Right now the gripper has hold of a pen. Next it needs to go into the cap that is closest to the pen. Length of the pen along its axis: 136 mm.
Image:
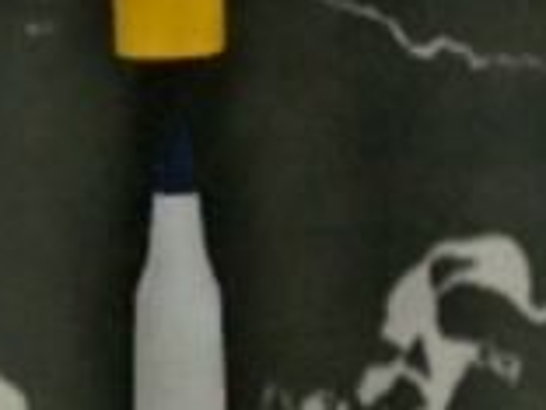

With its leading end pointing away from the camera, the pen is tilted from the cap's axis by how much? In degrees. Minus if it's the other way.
11

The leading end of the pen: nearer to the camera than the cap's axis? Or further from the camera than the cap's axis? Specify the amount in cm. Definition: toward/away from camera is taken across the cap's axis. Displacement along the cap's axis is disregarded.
Unclear from this view: somewhere between 0.8 cm nearer and 0.5 cm further. I'd look again from closer, or from another side.

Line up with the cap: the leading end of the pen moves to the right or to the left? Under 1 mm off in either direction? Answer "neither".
neither

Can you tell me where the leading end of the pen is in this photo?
(174, 115)

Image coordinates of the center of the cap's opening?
(170, 51)

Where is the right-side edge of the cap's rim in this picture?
(216, 48)

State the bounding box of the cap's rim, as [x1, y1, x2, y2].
[124, 45, 215, 57]

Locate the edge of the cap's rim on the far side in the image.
(170, 45)

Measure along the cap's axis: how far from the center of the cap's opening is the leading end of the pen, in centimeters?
0.6 cm

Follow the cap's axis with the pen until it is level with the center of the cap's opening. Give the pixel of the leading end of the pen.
(171, 51)
